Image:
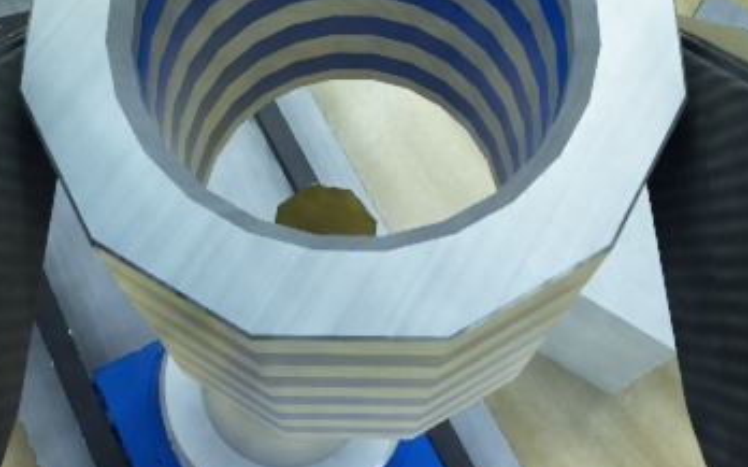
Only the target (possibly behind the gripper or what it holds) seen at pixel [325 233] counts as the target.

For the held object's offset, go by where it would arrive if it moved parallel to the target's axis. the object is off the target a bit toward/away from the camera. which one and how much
away, 1.0 mm
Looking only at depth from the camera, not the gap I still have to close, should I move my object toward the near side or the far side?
Toward the near side.
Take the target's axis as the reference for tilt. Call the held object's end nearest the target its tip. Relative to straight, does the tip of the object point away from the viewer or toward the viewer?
away
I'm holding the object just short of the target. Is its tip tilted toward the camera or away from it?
Away from the camera.
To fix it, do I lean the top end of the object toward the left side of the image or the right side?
Right side
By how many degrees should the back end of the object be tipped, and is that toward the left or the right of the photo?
6°, toward the right.
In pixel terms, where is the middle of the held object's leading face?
[351, 217]
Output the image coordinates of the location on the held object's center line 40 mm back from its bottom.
[352, 41]
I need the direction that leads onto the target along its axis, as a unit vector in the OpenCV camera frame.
[-0.11, 0.44, 0.89]
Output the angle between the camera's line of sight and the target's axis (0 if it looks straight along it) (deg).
20 degrees
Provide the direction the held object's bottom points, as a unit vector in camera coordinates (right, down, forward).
[0.00, 0.42, 0.91]
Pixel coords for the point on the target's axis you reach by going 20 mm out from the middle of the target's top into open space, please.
[343, 163]
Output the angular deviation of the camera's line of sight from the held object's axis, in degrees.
19 degrees
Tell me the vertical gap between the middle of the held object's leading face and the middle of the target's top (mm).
4.5 mm
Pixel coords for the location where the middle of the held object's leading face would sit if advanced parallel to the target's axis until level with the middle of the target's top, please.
[346, 231]
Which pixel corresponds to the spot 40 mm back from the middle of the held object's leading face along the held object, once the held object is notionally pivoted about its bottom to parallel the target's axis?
[410, 31]
